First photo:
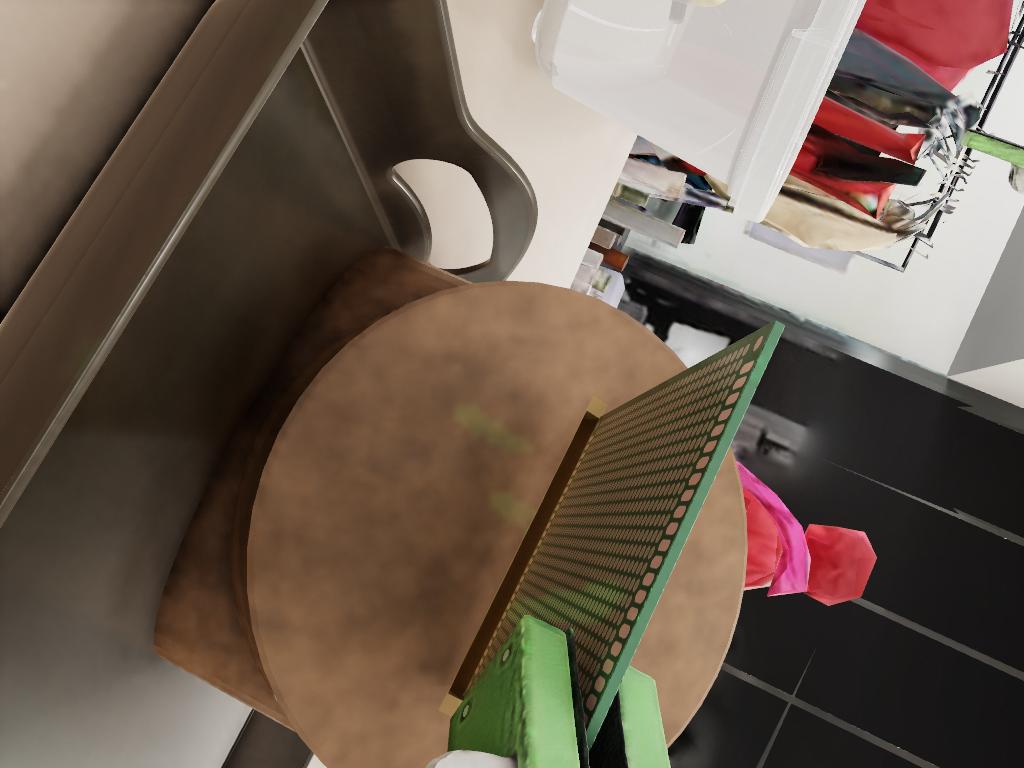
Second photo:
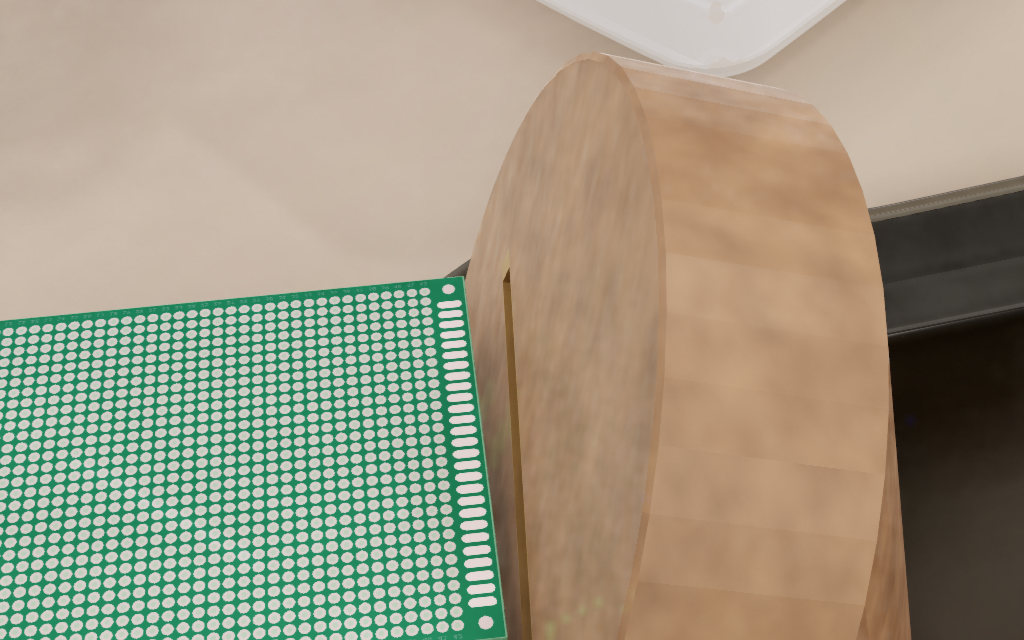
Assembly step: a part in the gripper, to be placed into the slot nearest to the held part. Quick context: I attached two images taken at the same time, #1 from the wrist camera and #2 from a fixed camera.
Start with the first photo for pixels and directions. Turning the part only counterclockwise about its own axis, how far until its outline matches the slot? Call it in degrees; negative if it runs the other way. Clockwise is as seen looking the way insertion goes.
-1

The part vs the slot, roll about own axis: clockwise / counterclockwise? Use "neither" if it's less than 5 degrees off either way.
neither

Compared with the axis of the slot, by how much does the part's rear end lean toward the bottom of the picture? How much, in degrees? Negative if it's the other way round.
0

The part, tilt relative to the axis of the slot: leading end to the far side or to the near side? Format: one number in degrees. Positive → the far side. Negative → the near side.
18

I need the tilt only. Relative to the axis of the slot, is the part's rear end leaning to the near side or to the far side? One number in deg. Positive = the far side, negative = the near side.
-18
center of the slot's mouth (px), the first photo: (527, 550)
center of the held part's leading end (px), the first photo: (536, 552)
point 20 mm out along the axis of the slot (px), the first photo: (560, 559)
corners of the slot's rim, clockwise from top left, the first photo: (586, 410), (600, 419), (463, 700), (447, 693)
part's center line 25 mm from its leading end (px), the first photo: (550, 556)
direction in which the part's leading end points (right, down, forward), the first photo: [-0.11, 0.15, 0.98]
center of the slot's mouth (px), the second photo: (516, 445)
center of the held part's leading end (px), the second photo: (484, 442)
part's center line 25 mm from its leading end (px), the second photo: (347, 456)
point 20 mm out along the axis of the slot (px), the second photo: (410, 431)
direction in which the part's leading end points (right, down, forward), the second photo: [0.99, -0.10, 0.06]
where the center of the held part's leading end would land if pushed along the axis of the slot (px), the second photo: (515, 446)
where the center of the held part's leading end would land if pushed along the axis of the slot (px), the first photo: (526, 550)

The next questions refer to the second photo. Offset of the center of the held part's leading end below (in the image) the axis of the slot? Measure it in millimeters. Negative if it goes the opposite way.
0
